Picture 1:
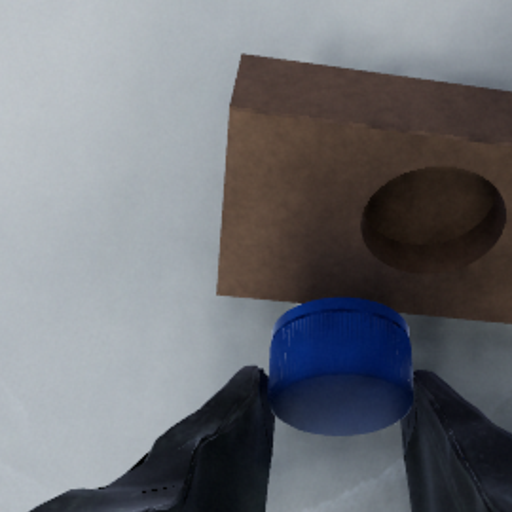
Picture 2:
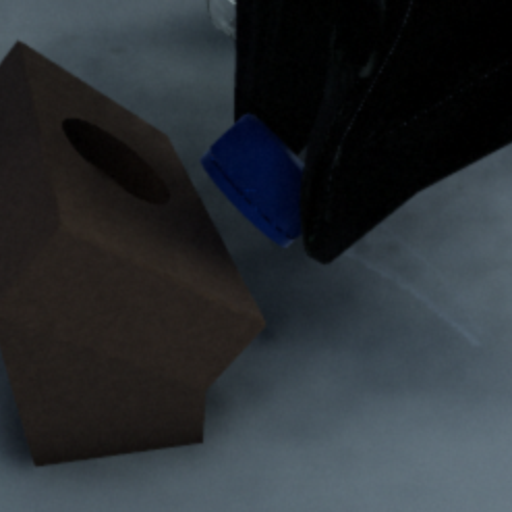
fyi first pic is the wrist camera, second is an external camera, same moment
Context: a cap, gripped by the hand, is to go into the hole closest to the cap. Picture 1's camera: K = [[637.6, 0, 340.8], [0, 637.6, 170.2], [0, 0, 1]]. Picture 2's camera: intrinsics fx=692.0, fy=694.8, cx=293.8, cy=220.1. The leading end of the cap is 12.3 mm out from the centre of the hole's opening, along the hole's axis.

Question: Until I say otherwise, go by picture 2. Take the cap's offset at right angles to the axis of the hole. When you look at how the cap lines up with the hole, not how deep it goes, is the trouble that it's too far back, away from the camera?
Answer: No
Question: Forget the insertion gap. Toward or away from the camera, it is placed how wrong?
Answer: Too much toward the camera
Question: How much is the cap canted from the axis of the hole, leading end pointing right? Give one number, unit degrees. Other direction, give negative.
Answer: -5
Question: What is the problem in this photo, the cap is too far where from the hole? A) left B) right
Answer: B
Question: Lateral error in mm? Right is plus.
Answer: 28 mm
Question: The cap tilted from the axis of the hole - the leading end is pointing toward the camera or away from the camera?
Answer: toward
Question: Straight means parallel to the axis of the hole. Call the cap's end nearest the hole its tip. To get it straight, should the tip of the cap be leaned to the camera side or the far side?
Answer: Lean it 4° to the far side.
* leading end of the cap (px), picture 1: [340, 336]
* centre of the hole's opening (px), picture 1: [433, 224]
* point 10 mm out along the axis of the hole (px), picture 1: [439, 258]
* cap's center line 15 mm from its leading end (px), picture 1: [341, 404]
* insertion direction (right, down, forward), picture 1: [-0.02, -0.61, 0.79]
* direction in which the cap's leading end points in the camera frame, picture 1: [-0.01, -0.70, 0.71]
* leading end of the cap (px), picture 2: [244, 202]
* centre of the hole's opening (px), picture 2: [118, 161]
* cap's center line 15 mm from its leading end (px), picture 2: [290, 157]
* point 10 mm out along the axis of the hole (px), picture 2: [144, 128]
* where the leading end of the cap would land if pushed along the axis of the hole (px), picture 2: [211, 239]
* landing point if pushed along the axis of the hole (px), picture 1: [339, 292]
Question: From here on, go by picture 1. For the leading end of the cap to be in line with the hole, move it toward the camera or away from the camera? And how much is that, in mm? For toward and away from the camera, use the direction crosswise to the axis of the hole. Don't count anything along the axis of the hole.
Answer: toward, 19 mm
